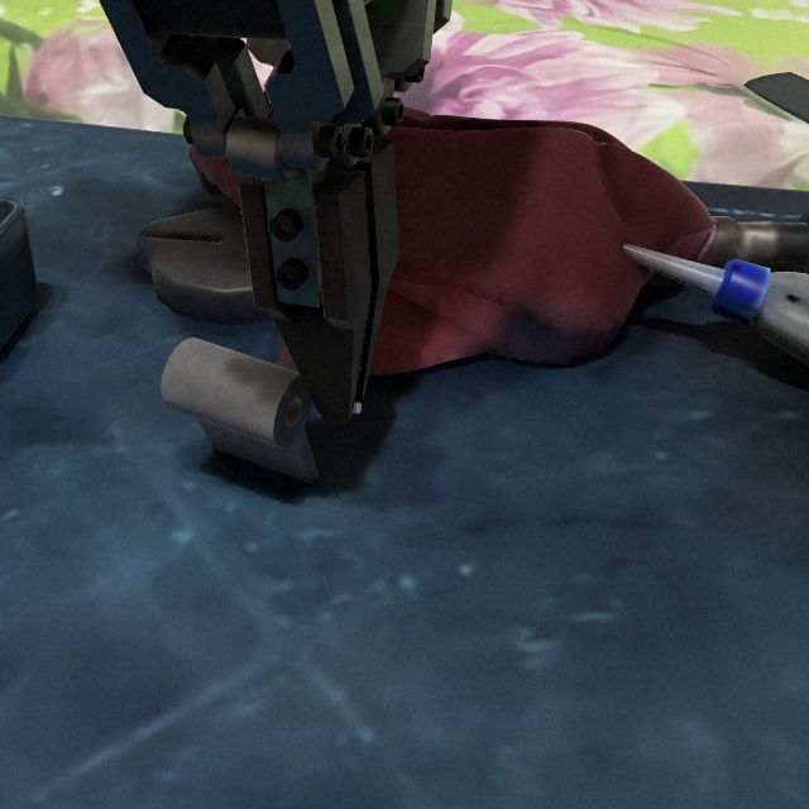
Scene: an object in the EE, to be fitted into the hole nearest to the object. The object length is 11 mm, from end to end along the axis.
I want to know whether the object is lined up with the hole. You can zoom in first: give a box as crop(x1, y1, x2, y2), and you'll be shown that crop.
crop(260, 330, 390, 460)
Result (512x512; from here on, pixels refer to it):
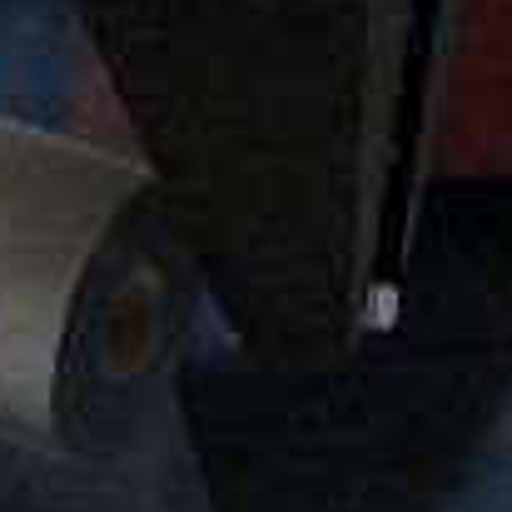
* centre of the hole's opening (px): (131,322)
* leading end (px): (224,292)
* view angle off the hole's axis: 65°
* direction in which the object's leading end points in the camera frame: [-0.90, -0.08, 0.42]
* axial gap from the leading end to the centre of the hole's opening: 3.0 mm
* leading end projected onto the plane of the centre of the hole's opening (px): (179,277)
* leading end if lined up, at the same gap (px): (177,338)
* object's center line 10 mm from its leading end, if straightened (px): (377,345)
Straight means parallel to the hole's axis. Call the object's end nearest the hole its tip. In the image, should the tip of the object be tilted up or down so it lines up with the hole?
up
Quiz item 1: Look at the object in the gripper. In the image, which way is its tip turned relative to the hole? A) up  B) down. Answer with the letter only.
B
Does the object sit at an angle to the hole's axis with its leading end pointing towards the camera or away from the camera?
away
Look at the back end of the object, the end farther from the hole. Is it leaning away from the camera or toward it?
Toward it
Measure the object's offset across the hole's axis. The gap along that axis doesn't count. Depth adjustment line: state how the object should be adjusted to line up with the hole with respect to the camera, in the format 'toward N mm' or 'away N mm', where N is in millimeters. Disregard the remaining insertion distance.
toward 4.1 mm
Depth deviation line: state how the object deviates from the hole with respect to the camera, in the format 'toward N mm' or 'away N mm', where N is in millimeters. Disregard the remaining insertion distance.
away 4.1 mm
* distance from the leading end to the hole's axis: 5.3 mm
